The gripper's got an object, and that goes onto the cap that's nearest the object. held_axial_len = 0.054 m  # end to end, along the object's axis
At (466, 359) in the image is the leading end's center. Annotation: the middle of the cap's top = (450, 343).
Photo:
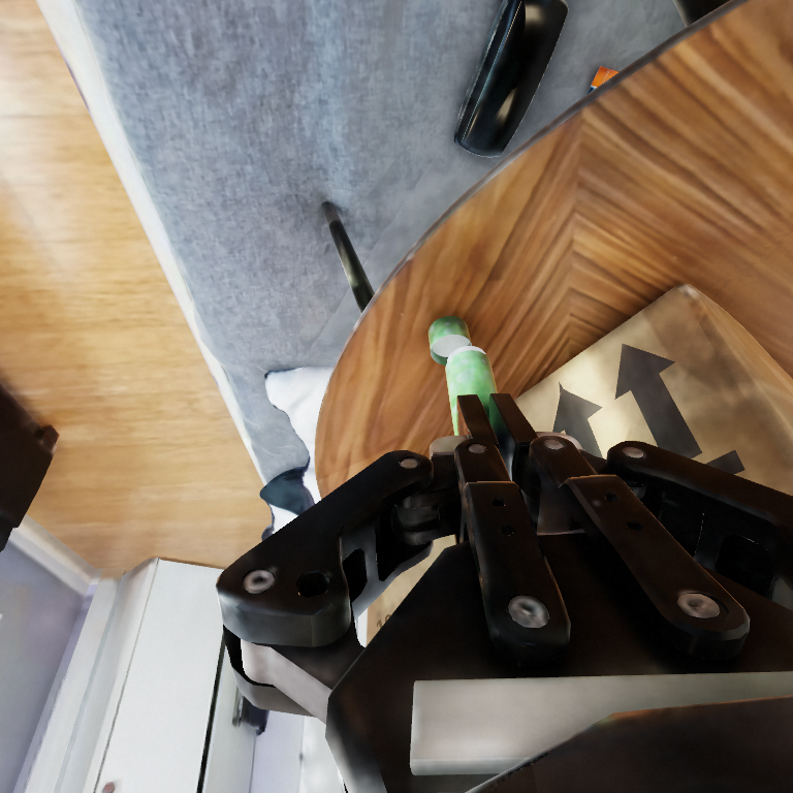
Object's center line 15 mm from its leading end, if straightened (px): (471, 385)
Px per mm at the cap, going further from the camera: 1.7
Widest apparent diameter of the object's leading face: 40 px
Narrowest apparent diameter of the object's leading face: 28 px
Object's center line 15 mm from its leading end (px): (471, 385)
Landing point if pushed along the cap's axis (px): (460, 330)
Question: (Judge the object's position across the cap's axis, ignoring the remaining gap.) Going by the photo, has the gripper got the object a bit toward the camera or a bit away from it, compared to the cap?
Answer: A bit toward the camera, 6 mm.
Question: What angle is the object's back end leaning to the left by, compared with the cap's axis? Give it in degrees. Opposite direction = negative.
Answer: 0
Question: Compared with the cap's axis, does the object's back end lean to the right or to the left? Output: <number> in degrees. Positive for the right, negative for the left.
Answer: 0
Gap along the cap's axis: 18 mm
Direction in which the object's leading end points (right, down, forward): [-0.04, -0.74, 0.67]
